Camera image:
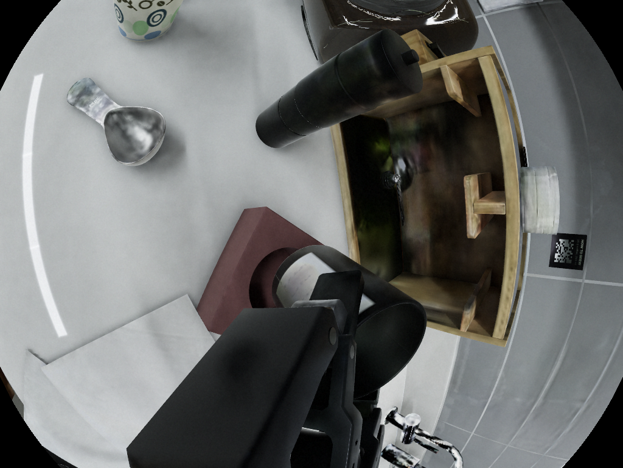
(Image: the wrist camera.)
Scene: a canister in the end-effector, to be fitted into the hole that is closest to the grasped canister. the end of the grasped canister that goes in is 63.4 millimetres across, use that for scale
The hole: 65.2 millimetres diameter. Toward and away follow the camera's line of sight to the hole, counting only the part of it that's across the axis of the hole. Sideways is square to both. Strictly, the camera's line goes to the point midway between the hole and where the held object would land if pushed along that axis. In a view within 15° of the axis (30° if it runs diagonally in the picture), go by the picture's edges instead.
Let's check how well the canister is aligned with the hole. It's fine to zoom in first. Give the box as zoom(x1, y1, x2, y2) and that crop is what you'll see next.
zoom(160, 140, 440, 420)
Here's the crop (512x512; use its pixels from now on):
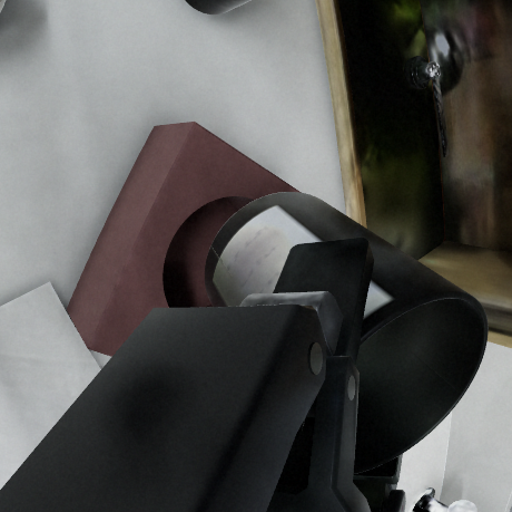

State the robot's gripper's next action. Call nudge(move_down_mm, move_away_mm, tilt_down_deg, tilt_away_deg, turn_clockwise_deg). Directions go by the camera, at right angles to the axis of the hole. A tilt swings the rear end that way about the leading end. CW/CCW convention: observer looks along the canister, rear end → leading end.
nudge(10.2, -4.7, -17, 6, 0)
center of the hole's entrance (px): [231, 270]
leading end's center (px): [277, 263]
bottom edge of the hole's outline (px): [203, 337]
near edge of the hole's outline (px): [169, 244]
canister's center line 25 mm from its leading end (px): [304, 293]
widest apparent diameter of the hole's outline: 147 px
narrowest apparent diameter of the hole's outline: 121 px
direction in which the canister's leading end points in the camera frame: [-0.40, -0.27, 0.88]
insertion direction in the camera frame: [-0.60, -0.05, 0.80]
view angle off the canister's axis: 37°
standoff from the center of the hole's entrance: 21 mm
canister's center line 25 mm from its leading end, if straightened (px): [318, 277]
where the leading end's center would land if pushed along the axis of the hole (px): [248, 252]
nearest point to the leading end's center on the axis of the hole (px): [259, 282]
